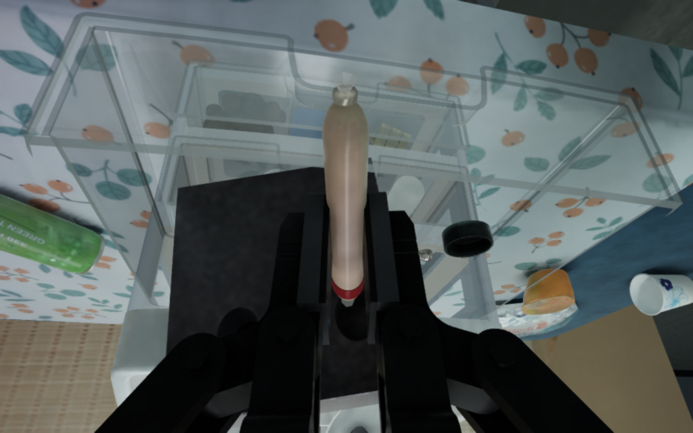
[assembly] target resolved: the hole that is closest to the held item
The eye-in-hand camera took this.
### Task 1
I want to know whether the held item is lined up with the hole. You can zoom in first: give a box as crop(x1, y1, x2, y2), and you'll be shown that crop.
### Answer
crop(270, 200, 440, 370)
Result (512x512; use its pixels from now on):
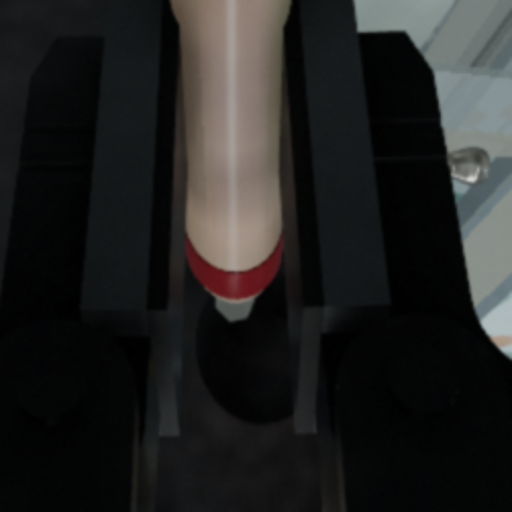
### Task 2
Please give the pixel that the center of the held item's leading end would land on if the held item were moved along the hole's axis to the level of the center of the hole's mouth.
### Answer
(237, 307)
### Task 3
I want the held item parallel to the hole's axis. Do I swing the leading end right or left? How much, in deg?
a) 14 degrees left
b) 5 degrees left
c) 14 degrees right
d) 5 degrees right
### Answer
d
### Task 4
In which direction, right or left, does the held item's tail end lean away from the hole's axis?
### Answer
Right
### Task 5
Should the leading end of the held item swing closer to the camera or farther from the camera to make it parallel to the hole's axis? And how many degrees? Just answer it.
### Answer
10 degrees farther
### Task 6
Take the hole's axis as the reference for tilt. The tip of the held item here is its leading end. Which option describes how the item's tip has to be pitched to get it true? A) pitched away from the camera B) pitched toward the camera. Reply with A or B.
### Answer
A
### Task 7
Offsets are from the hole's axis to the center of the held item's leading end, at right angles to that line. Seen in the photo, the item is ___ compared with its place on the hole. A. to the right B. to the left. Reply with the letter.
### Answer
B
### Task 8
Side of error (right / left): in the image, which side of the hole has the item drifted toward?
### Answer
Left
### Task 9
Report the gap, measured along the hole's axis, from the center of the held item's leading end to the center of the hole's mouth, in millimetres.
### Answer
4
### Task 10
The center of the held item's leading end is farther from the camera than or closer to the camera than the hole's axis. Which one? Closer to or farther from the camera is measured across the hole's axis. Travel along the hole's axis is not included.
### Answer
Farther
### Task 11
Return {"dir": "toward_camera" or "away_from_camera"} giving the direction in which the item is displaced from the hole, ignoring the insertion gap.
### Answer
{"dir": "away_from_camera"}
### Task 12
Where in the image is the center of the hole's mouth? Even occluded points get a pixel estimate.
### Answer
(259, 343)
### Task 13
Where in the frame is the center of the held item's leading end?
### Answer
(235, 298)
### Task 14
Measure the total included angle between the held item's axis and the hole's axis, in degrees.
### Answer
11
